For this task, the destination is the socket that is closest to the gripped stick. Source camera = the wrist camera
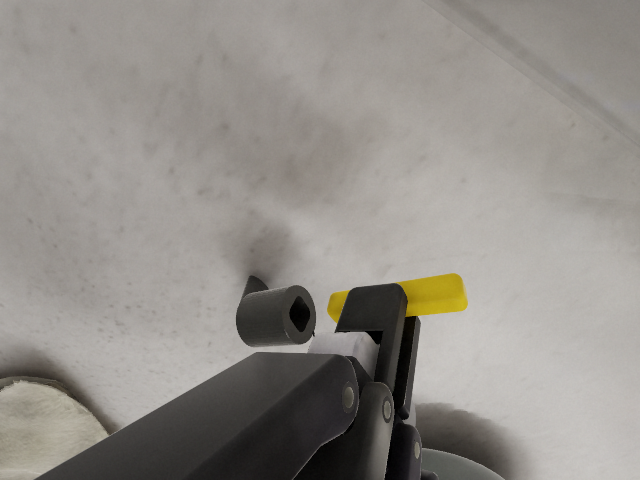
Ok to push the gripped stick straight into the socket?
Not yet. Turn the gripped stick 11.1° clockwise, as seen from its tail end. Then slide it straight in.

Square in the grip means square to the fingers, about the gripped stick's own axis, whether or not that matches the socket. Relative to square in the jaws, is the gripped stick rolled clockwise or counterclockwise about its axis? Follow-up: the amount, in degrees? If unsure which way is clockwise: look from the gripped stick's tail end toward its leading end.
counterclockwise, 6.3°

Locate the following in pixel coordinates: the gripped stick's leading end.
(331, 308)

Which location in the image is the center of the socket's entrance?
(300, 313)

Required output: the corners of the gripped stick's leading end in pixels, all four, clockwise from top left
(328, 291), (339, 305), (335, 326), (323, 312)

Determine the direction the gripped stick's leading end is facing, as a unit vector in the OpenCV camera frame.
[-0.84, 0.22, 0.49]

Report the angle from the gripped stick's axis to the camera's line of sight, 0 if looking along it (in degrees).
60.2°

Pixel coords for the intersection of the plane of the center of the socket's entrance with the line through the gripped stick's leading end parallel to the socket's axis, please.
(299, 312)
